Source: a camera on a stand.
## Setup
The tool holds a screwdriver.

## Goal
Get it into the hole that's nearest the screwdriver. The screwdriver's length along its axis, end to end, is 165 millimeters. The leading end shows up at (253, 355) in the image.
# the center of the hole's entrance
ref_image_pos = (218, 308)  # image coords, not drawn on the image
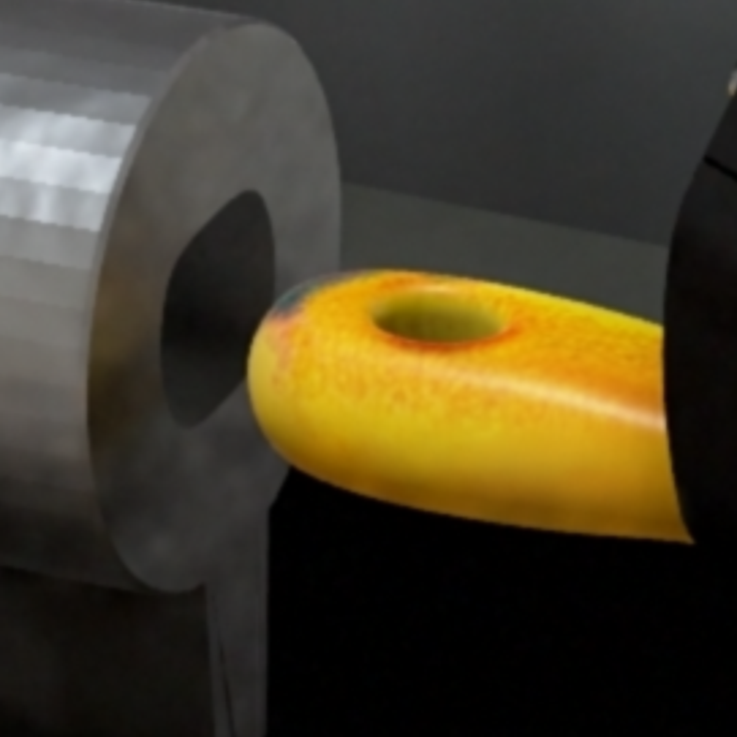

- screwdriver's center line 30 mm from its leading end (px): (604, 425)
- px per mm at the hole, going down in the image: 12.5
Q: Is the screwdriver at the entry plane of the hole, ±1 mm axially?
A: no
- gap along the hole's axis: 6.8 mm
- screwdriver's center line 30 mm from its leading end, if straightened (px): (606, 418)
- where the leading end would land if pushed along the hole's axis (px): (175, 341)
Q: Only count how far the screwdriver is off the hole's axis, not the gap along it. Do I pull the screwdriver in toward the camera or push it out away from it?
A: Push it out away from the camera, 7.1 mm.
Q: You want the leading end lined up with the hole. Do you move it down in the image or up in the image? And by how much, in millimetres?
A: up, 3.2 mm
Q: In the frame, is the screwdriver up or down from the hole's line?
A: It's down from the line in the frame.
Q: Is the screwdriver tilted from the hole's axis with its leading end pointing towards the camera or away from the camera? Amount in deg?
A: 0 deg
